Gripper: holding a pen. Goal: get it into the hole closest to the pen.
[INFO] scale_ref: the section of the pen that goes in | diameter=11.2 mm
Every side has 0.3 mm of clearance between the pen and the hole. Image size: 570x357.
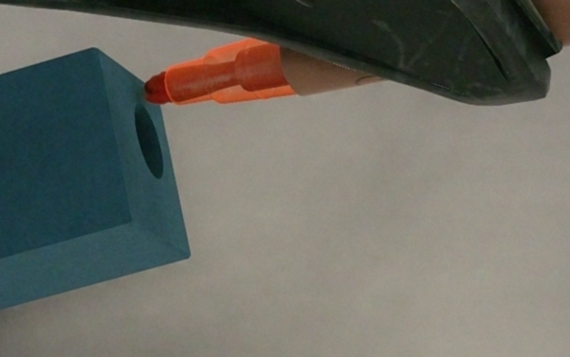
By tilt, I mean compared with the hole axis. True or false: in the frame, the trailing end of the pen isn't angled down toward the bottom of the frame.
False
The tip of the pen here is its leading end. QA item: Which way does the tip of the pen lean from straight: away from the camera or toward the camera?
The tip leans 15° away from the camera.
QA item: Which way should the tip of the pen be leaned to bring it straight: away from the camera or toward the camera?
The tip should be leaned 15° toward the camera.
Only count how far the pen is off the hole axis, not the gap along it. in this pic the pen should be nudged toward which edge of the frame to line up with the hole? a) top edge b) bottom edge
b
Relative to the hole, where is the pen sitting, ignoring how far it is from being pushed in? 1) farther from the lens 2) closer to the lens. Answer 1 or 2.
1
